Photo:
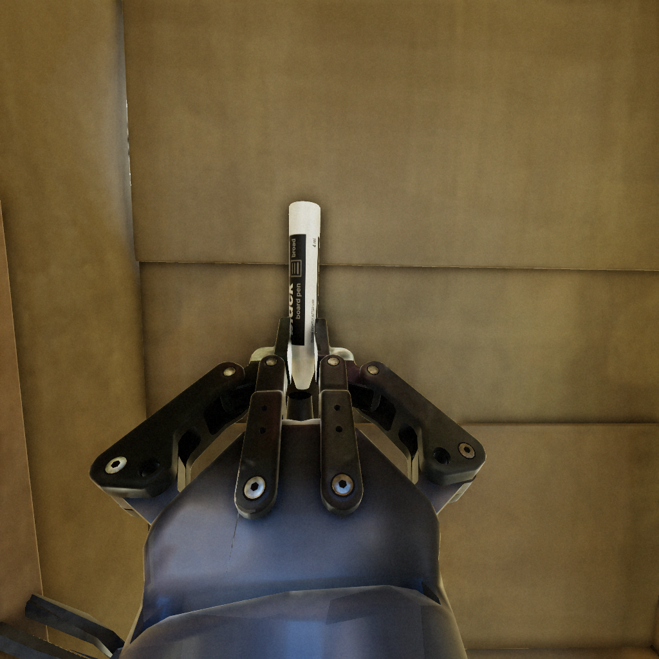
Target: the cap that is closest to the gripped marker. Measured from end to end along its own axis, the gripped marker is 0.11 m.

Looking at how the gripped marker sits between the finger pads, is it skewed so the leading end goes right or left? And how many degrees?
1° left
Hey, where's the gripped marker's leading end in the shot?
(302, 387)
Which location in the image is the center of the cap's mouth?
(299, 395)
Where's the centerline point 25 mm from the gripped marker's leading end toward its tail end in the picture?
(303, 348)
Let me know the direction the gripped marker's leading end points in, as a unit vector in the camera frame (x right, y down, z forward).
[-0.02, 0.99, 0.12]
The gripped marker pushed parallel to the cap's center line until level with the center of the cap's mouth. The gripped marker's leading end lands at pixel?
(302, 394)
